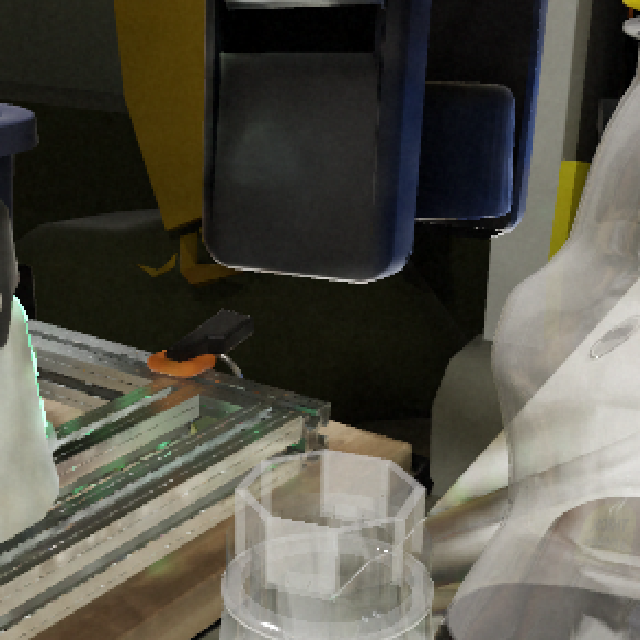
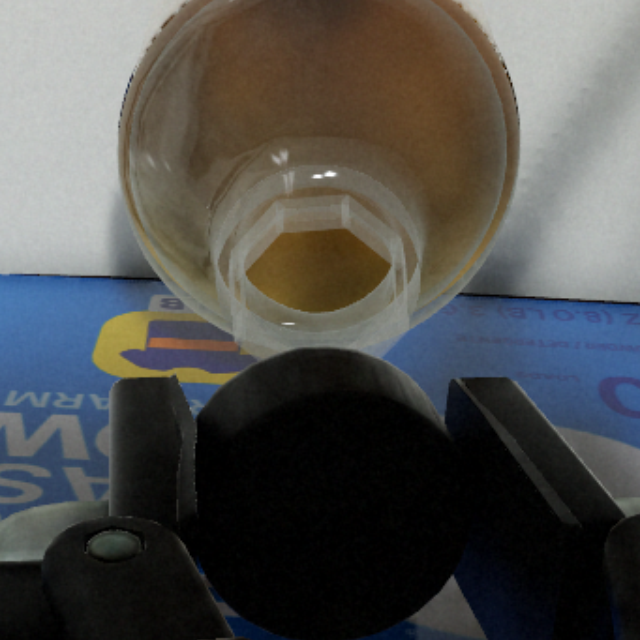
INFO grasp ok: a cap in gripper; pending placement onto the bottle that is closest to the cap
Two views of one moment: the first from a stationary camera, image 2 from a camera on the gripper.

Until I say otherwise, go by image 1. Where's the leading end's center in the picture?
(377, 207)
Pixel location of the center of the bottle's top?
(331, 487)
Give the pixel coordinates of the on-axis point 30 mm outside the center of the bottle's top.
(335, 257)
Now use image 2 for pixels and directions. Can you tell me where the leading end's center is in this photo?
(313, 472)
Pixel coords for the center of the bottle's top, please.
(319, 304)
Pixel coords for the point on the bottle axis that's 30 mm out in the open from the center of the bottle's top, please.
(320, 402)
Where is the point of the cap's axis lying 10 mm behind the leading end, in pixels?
(330, 512)
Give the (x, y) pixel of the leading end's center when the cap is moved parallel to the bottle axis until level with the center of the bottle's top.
(313, 341)
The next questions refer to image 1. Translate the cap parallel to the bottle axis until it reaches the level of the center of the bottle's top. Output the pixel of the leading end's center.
(367, 497)
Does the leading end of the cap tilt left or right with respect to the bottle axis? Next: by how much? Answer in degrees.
Left, 1°
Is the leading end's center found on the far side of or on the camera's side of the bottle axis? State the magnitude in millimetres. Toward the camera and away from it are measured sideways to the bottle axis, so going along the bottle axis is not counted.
Camera's side, 2.6 mm
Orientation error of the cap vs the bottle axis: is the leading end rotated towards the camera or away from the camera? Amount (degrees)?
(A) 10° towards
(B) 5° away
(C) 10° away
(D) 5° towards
A
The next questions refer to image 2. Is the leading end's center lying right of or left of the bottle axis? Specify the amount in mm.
Left, 0.8 mm
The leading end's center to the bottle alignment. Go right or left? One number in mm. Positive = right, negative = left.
0.8
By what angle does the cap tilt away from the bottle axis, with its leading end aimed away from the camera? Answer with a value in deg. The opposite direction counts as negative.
3
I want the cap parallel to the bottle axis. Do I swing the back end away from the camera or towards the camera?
Away
